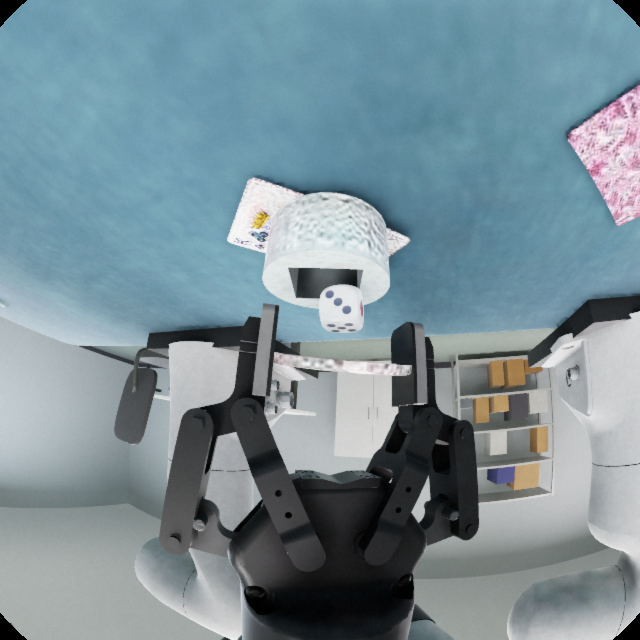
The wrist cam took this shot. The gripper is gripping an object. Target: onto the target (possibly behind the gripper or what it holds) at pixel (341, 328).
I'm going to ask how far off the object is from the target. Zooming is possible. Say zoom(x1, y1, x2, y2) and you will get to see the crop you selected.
zoom(180, 230, 430, 480)
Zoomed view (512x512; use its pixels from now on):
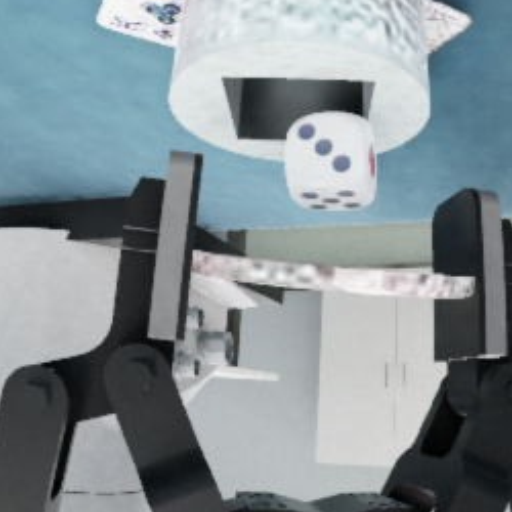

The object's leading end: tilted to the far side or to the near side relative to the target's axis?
Near side

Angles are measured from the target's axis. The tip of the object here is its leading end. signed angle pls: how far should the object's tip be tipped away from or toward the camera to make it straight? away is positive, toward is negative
+13°

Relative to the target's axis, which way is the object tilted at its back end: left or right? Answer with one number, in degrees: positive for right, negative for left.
-4

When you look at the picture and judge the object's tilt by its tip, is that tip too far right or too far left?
The tip is too far right.

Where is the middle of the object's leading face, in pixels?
[331, 265]

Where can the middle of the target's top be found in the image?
[331, 201]

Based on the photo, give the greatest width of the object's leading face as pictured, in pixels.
288

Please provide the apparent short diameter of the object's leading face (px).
3

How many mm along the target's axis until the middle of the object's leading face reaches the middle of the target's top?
14 mm

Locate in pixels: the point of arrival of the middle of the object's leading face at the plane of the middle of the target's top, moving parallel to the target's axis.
[333, 201]
